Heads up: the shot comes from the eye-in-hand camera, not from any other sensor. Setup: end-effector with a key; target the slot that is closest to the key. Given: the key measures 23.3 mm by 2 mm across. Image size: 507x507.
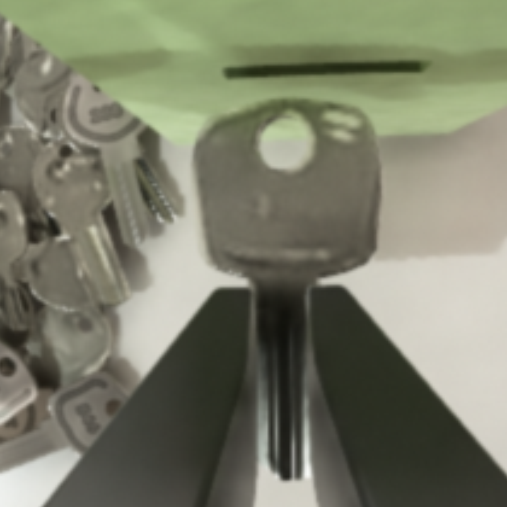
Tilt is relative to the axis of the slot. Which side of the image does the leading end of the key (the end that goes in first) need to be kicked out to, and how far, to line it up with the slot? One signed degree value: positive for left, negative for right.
2°

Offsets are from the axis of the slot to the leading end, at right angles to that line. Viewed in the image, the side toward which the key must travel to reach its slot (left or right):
Right

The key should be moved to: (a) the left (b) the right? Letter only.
b

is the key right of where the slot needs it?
no

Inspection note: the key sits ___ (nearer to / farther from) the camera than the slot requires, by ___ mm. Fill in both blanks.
Nearer to, 6.6 mm

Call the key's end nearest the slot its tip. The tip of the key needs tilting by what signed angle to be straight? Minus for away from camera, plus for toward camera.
+2°

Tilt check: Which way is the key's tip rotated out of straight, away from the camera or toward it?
The tip is rotated 2° away from the camera.

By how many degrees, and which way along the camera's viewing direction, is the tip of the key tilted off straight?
2° away from the camera
